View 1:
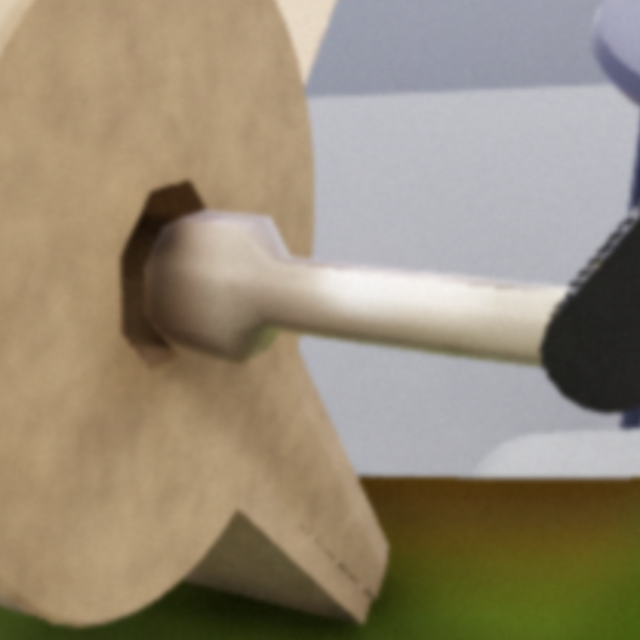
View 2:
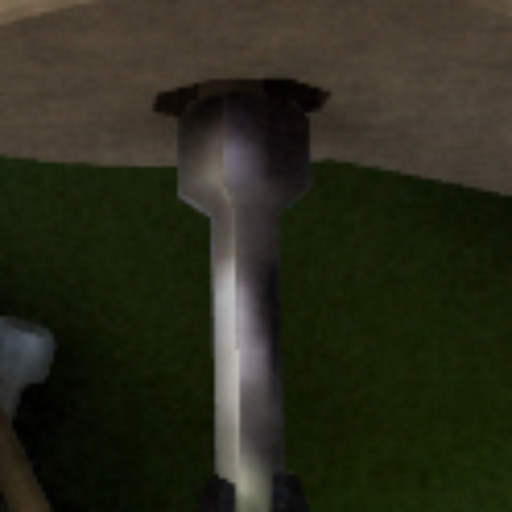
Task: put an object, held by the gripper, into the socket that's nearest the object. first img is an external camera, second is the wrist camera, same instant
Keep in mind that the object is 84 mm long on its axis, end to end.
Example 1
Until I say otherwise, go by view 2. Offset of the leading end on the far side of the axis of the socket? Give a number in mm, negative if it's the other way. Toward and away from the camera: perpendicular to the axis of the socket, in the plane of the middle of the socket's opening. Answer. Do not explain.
+0.3
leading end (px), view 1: (174, 278)
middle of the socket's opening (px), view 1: (170, 274)
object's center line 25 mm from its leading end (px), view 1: (490, 320)
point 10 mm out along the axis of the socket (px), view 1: (288, 291)
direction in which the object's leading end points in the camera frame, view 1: [-0.87, -0.05, 0.48]
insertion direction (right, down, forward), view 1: [-0.88, -0.06, 0.47]
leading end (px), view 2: (241, 106)
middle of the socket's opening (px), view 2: (240, 101)
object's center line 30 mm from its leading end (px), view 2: (250, 479)
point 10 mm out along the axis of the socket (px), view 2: (246, 223)
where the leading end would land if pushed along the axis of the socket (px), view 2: (241, 102)
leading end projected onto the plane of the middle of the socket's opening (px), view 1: (170, 277)
